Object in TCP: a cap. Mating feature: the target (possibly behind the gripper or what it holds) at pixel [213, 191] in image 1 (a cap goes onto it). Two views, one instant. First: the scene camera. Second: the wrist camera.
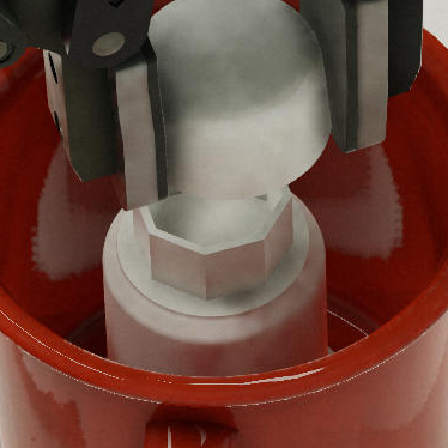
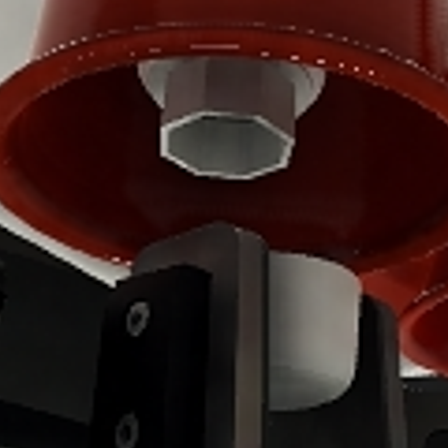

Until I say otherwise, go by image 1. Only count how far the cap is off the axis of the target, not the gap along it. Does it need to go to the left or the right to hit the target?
left
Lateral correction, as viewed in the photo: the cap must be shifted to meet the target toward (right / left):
Left
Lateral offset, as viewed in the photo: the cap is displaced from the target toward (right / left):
Right
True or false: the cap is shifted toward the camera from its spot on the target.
True
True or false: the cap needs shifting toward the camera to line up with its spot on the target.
False
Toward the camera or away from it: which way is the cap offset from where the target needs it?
Toward
